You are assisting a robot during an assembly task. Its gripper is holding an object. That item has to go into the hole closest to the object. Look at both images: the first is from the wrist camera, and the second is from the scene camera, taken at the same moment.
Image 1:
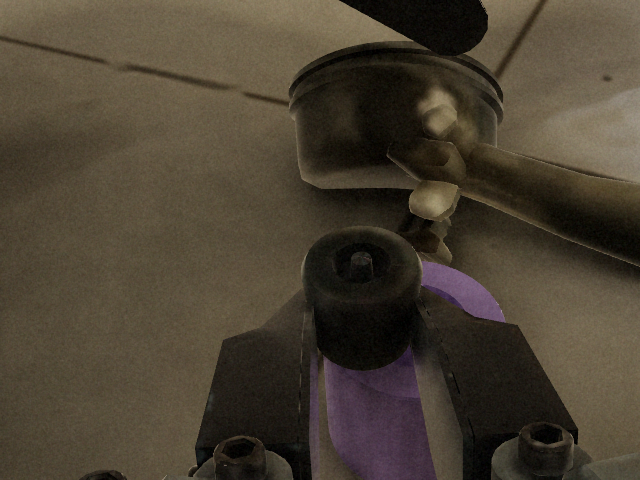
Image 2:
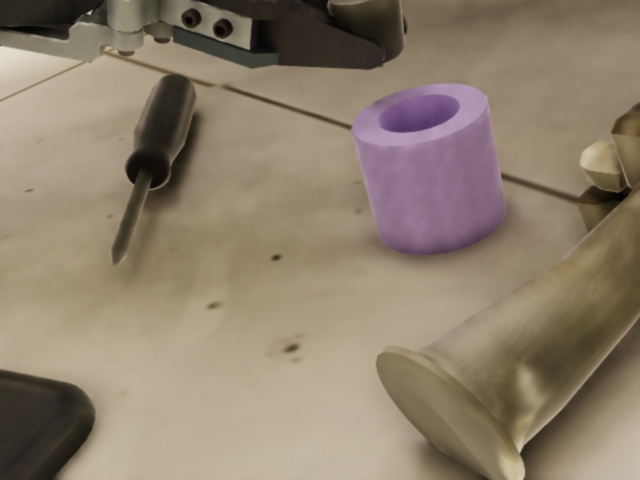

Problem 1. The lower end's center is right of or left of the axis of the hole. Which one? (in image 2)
left

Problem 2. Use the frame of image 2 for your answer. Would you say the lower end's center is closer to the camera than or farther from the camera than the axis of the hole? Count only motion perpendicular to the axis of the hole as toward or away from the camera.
farther

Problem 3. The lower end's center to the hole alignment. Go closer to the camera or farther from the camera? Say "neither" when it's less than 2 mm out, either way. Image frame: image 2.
closer
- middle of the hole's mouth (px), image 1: (413, 322)
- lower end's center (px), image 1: (362, 336)
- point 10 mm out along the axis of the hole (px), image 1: (415, 289)
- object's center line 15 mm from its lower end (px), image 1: (361, 278)
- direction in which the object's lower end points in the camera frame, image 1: [0.05, 0.75, 0.66]
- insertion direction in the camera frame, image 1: [0.05, 0.74, 0.67]
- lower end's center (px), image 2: (375, 55)
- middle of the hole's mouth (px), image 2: (418, 113)
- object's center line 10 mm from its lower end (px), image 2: (368, 22)
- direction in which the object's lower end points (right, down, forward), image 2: [0.24, 0.83, 0.50]
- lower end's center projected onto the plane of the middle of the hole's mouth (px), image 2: (385, 97)
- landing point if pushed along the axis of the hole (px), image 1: (363, 381)

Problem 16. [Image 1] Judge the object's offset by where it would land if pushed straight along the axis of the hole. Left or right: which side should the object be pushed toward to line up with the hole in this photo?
right

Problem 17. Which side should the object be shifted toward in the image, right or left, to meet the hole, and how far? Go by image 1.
Right, 10 mm
